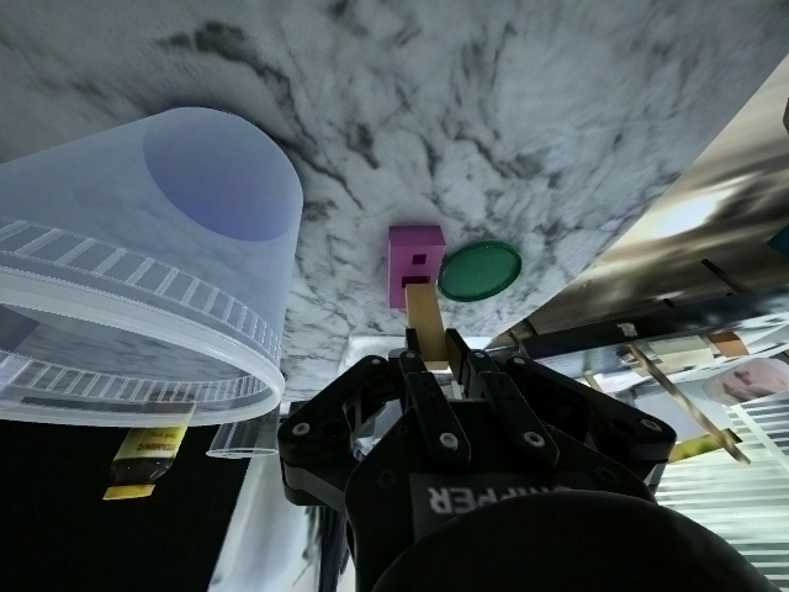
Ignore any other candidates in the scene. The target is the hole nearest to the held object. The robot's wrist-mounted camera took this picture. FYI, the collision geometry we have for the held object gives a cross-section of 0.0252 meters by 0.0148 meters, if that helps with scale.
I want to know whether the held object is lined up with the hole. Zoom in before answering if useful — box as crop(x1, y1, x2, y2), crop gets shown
crop(390, 270, 520, 400)
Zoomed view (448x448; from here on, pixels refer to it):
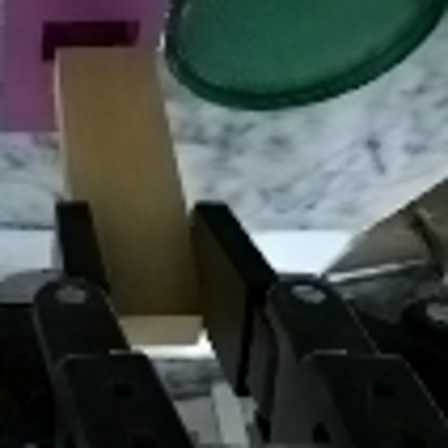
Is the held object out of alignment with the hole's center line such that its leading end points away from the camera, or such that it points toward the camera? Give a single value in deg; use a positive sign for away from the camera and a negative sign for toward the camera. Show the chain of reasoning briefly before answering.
Leading end at [101, 65]
50 mm back along its center line: [127, 229]
If it were straight, that would be at [131, 235]
The difference has a component of 6.3 px toward the camera
At about 2.09 px/mm, that's 6.3 / 2.09 = 3.0 mm
Its back end leans asin(3.0 / 50) = 3° that way, so its leading end points away from the camera
Answer: 3
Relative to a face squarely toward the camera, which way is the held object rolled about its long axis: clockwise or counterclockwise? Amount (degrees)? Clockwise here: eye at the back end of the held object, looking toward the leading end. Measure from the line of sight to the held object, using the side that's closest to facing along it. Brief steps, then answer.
Across its leading end, its midline runs from [54, 66] to [148, 63]
Square to the camera, that would run from [54, 72] to [148, 57]
So it's rolled about 11° clockwise
Answer: clockwise, 11 degrees
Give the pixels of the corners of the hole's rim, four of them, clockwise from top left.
[43, 22], [142, 19], [133, 58], [40, 62]
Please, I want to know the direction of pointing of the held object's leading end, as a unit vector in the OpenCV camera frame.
[-0.04, -0.75, 0.66]
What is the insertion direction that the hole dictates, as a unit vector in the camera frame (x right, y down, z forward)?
[-0.07, -0.78, 0.62]
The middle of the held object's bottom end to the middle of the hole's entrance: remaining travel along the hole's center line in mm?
8.2 mm
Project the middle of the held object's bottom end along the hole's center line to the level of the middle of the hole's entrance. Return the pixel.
[97, 42]
